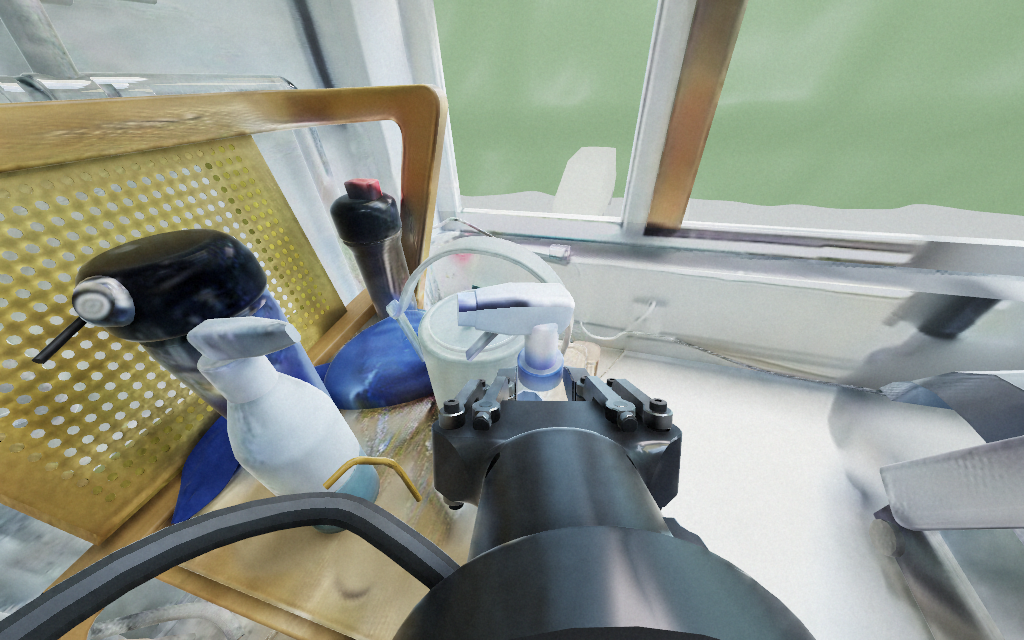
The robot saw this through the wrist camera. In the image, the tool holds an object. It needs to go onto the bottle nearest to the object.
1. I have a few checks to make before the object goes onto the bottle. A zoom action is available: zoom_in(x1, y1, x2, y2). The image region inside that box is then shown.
zoom_in(450, 240, 650, 440)
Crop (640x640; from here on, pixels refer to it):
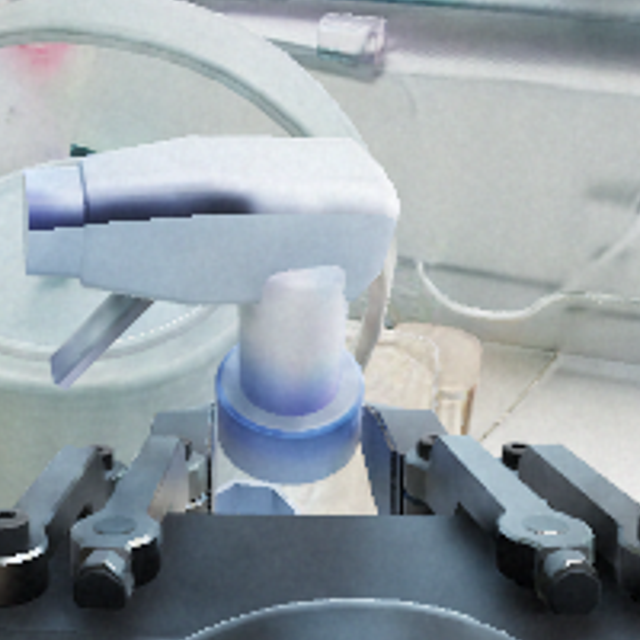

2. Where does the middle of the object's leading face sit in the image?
(287, 428)

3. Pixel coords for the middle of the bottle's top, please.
(247, 521)

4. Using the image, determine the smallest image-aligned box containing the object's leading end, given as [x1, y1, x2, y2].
[216, 376, 359, 485]

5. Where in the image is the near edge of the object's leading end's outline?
(288, 485)

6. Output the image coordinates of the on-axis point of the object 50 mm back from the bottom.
(293, 255)

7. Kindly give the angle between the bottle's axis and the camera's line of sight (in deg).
37.1°

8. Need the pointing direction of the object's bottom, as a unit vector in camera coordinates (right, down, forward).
[0.03, 0.78, 0.63]

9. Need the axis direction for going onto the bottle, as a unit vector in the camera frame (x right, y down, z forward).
[0.04, 0.79, 0.62]

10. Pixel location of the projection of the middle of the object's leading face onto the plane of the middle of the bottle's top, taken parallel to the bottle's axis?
(286, 517)

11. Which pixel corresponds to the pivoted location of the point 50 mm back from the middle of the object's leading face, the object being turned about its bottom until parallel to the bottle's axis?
(291, 253)

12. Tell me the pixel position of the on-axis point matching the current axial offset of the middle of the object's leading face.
(246, 432)

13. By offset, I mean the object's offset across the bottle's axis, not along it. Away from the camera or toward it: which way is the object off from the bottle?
away

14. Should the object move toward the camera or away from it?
toward

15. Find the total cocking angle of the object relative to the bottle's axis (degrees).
1.0°
